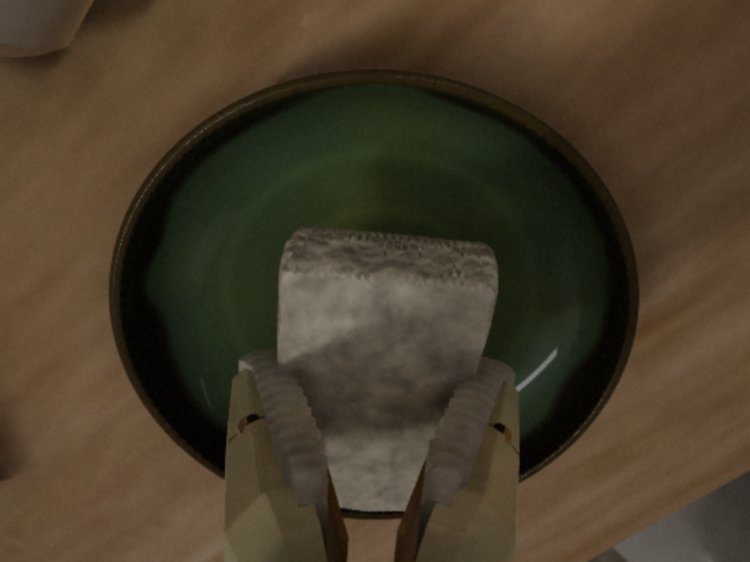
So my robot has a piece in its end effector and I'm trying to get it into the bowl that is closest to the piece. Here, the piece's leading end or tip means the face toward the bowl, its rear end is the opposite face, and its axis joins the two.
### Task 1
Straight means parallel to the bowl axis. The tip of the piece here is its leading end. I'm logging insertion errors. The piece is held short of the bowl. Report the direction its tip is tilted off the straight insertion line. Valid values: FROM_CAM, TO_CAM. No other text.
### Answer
TO_CAM
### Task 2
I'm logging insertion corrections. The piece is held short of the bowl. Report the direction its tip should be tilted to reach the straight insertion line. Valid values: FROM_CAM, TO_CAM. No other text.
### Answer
FROM_CAM
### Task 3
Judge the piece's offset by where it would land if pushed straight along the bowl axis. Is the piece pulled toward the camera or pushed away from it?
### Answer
pushed
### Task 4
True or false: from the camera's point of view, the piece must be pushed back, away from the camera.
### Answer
False
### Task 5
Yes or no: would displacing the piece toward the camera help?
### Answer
Yes
